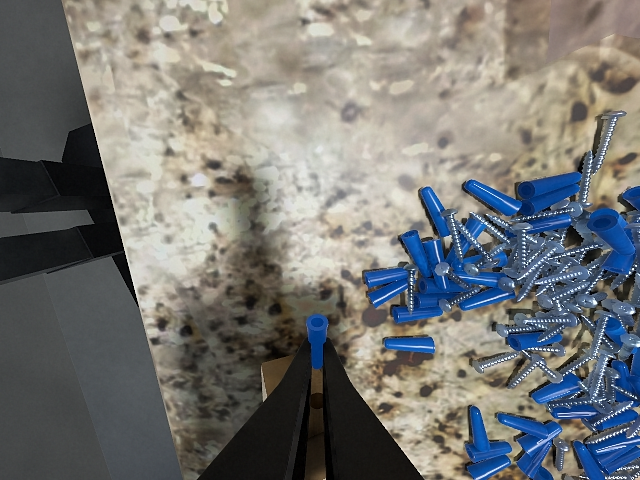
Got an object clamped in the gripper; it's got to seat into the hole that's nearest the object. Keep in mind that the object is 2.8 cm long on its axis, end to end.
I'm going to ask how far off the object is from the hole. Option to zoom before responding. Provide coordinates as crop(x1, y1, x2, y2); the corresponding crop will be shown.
crop(210, 290, 380, 460)
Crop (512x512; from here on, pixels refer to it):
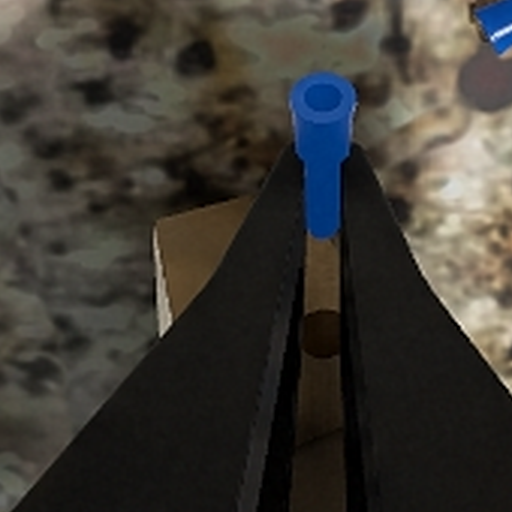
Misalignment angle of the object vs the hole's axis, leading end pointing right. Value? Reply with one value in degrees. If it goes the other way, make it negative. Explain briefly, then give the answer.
Leading end at (322, 227)
20 mm back along its center line: (322, 137)
If it were straight, that would be at (323, 113)
The difference has a component of 0.1 px right
At about 6.7 px/mm, that's 0.1 / 6.7 = 0.0 mm
Its back end leans asin(0.0 / 20) = 0° that way
Answer: 0
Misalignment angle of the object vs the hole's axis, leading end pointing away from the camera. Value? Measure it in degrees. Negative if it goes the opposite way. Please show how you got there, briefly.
Leading end at (322, 227)
20 mm back along its center line: (322, 137)
If it were straight, that would be at (323, 113)
The difference has a component of 20.0 px toward the camera
At about 4.05 px/mm, that's 20.0 / 4.05 = 4.9 mm
Its back end leans asin(4.9 / 20) = 14° that way, so its leading end points away from the camera
Answer: 14
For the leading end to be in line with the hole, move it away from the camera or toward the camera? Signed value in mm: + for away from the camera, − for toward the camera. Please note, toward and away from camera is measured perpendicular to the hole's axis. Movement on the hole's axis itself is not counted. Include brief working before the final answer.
Leading end at (322, 227), hole at (323, 332)
Gap along the axis ≈ 16.7 mm
Pushed straight in, it lands at (322, 316)
Its miss has a component of 16.5 px away from the camera
Scale that way ≈ 5.58 px/mm
Offset = 16.5 / 5.58 = 3.0 mm
Answer: -3.0
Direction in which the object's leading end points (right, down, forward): [-0.01, 0.90, 0.43]
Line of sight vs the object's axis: 35°
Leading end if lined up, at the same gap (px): (324, 242)
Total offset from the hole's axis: 3.0 mm
